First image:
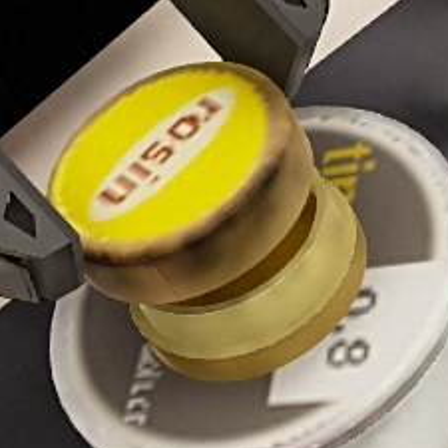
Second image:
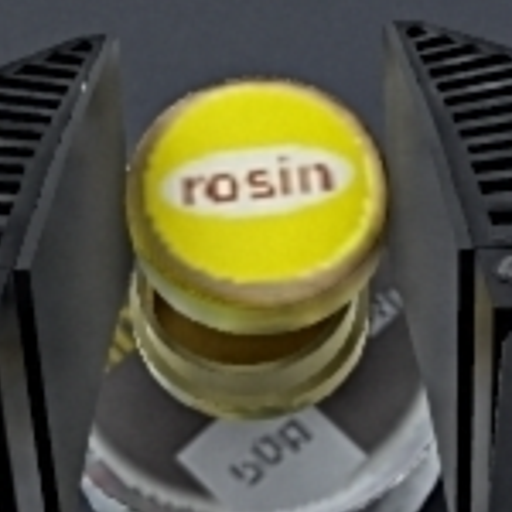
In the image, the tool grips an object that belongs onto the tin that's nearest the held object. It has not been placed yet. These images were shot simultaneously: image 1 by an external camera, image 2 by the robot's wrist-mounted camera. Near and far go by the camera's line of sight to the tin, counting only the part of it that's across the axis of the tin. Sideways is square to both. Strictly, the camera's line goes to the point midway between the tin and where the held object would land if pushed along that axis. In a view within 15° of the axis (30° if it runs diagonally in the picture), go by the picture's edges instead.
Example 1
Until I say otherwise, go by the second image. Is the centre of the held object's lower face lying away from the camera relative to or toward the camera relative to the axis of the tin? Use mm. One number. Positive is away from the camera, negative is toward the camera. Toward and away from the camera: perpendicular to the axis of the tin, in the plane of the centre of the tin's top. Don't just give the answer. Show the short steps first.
The second image: leading end at (259, 217), tin at (245, 272)
The first image: leading end at (190, 198), tin at (220, 224)
Let g be the gap along the axis, d the offset away from the second image's camera, and s the offset to the right in the second image
s ≈ 2.4 mm
In the second image it looks 6.2 mm out along the axis: 0.46 g + 0.89 d - 0.01 s = 6.2
In the first image it looks 4.3 mm out along the axis: 0.74 g - 0.63 d - 0.23 s = 4.3
Solving: g = 8.7 mm, d = 2.5 mm
Answer: +2.5

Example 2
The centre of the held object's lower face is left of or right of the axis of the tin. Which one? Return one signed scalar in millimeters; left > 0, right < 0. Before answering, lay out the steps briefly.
Leading end at (259, 217), tin at (245, 272)
Gap along the axis ≈ 8.7 mm
Pushed straight on, it lands at (263, 252)
Its miss has a component of 19.8 px right
Scale that way ≈ 8.25 px/mm
Offset = 19.8 / 8.25 = 2.4 mm
Answer: -2.4

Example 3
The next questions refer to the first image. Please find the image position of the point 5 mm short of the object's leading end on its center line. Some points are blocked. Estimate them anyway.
(172, 169)

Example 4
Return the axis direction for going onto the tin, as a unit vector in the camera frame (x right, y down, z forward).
[0.39, 0.68, 0.62]

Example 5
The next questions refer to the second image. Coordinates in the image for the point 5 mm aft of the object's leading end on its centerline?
(257, 195)

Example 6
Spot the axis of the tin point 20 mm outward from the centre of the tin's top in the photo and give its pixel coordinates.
(234, 189)

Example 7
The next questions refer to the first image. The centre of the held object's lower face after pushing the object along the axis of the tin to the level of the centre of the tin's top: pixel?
(219, 246)

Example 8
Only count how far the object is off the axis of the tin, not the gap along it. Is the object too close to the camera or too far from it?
Too close
